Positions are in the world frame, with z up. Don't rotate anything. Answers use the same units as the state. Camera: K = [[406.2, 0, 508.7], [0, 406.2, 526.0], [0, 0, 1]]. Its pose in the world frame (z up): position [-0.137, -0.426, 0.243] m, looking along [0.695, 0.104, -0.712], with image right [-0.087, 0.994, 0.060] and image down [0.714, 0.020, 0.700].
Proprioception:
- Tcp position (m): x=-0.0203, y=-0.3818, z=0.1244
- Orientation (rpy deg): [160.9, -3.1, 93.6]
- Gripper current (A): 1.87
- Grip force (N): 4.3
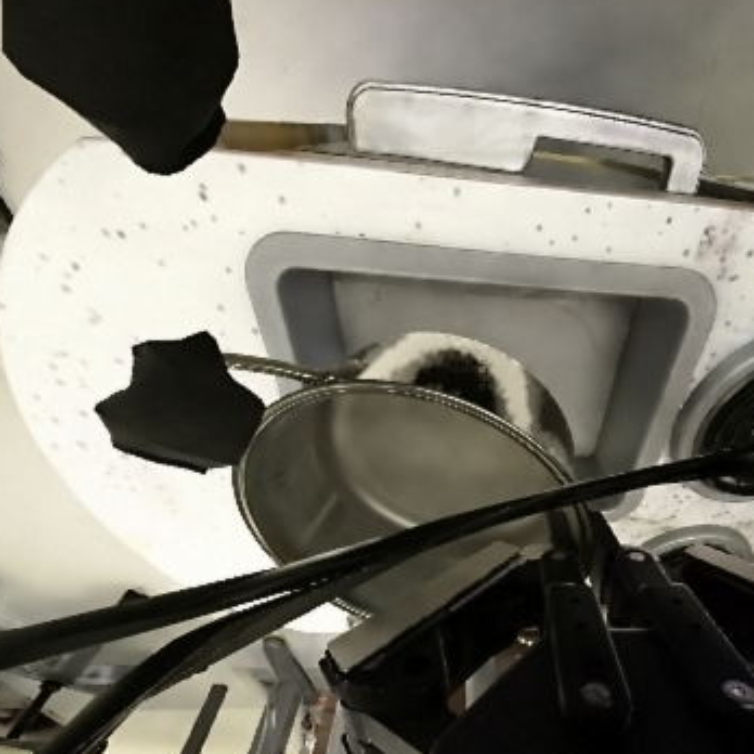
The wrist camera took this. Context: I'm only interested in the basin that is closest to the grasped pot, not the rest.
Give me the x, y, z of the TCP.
x=-0.0203, y=-0.3818, z=0.1244
